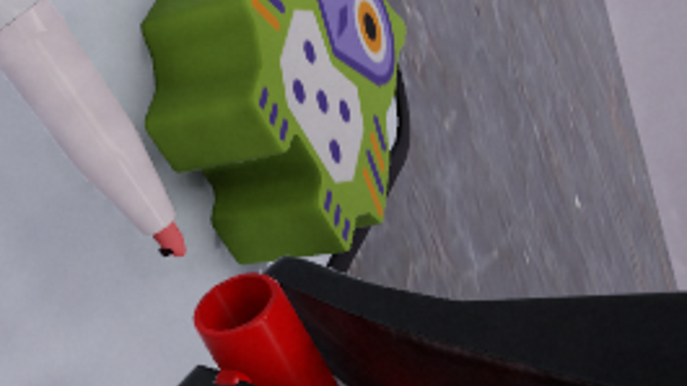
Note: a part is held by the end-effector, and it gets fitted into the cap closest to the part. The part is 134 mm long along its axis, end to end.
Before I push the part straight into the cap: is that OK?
Not yet. Tilt the part's rear end 5 degrees right and 16 degrees closer to the camera, pivoting on its leading end. Shift the part 2 mm right and 1 mm closer to the camera. Then slide it straight in.
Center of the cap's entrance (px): (234, 303)
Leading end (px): (181, 256)
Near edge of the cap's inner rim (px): (247, 323)
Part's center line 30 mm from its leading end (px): (25, 39)
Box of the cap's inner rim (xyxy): [198, 276, 271, 330]
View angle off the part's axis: 75 degrees
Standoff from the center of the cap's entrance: 8 mm
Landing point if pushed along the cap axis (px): (212, 307)
